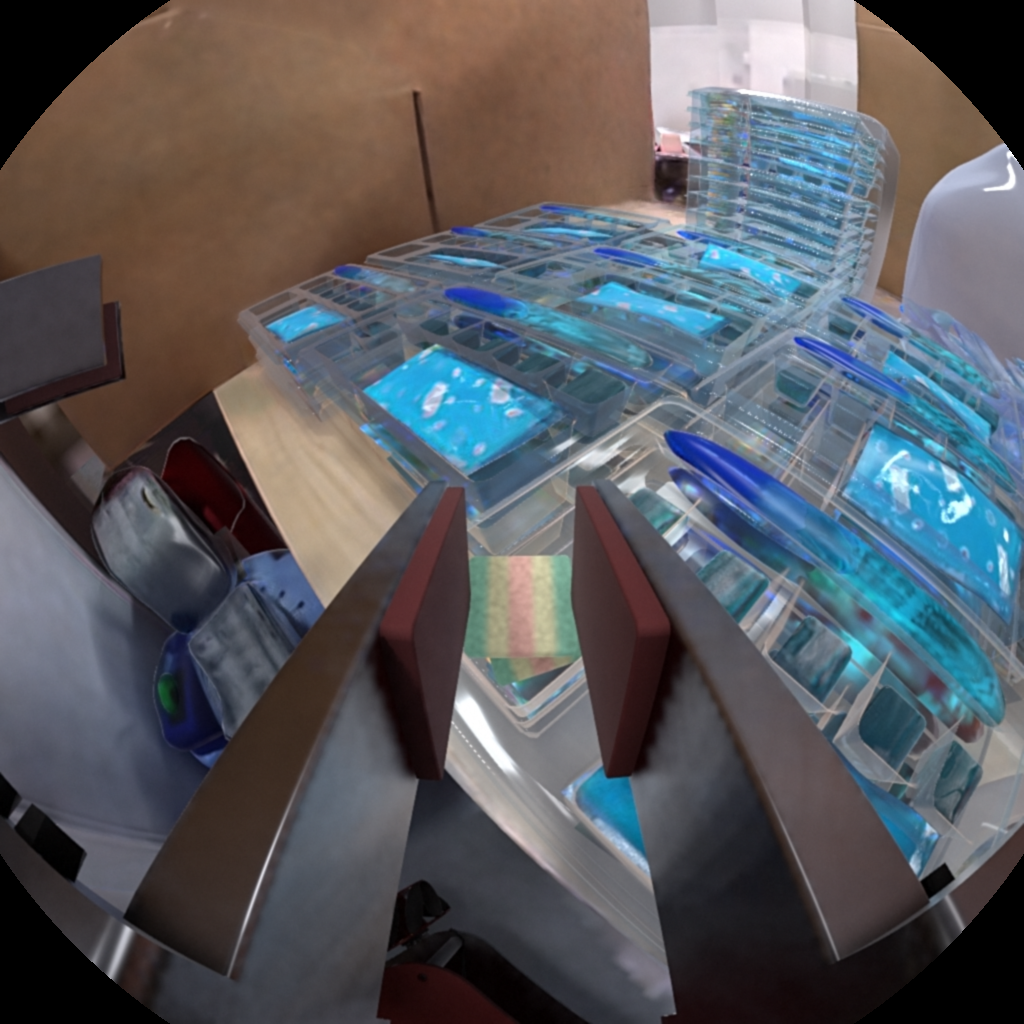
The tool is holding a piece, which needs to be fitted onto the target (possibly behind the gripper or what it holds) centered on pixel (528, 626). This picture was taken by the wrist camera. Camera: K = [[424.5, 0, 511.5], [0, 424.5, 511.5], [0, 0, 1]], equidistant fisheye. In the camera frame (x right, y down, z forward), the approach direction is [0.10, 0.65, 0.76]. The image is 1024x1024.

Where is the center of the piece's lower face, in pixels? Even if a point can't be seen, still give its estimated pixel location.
[520, 607]
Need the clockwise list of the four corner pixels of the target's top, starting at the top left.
[471, 600], [555, 573], [591, 652], [497, 685]
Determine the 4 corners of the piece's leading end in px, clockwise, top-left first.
[470, 562], [569, 561], [578, 657], [465, 658]
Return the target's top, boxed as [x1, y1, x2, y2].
[471, 573, 591, 685]
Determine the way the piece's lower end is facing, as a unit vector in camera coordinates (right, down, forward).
[0.01, 0.66, 0.75]
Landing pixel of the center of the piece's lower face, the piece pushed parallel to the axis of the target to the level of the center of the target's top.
[525, 633]
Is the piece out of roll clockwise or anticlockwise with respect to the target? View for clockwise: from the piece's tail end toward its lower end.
Clockwise
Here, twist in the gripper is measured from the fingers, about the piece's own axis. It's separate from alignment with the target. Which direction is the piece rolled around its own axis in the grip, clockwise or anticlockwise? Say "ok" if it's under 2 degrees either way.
ok
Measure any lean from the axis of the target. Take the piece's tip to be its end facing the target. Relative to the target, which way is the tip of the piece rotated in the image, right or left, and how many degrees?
Left, 5 degrees
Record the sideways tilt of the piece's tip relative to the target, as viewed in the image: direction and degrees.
Left, 5°
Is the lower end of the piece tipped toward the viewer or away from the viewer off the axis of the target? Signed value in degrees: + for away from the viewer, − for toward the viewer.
0
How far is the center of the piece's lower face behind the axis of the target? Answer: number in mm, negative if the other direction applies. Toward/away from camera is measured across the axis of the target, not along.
-1.6
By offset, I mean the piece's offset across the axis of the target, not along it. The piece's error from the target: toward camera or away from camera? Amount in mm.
Toward camera, 1.6 mm.
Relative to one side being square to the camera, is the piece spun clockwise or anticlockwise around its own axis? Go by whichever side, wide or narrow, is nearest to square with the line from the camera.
Anticlockwise
